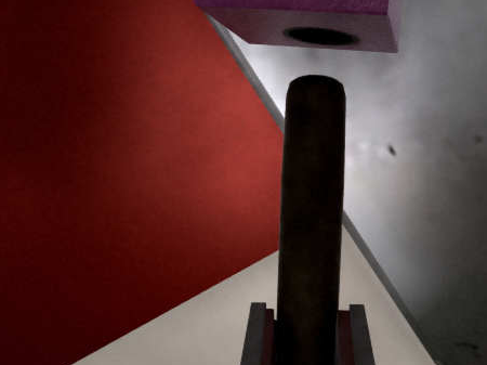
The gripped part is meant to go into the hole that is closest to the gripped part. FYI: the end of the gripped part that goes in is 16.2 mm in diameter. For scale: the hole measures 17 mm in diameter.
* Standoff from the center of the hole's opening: 0.011 m

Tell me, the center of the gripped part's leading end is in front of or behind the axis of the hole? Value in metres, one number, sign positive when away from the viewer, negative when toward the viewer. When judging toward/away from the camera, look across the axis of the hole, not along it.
0.003
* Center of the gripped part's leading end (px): (316, 82)
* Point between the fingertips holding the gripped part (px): (306, 336)

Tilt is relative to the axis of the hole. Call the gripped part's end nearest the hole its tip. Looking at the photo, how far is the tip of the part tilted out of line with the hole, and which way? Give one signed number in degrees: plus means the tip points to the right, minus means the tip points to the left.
-3°

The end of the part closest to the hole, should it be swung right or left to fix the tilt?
It should be swung right.
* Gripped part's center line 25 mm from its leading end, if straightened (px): (307, 175)

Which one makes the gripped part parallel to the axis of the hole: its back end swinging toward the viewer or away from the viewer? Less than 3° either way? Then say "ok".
Away

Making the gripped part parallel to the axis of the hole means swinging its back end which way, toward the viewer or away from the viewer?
Away
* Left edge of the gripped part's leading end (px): (288, 81)
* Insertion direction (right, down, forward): [0.10, -0.99, -0.02]
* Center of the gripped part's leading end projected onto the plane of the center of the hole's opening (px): (320, 39)
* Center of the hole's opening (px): (321, 37)
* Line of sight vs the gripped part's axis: 71°
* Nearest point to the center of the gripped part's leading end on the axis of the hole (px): (316, 80)
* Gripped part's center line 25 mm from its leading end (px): (312, 174)
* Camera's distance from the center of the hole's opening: 15.7 cm
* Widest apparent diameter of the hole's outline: 66 px
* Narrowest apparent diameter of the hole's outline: 15 px
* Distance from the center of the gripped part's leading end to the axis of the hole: 0.003 m
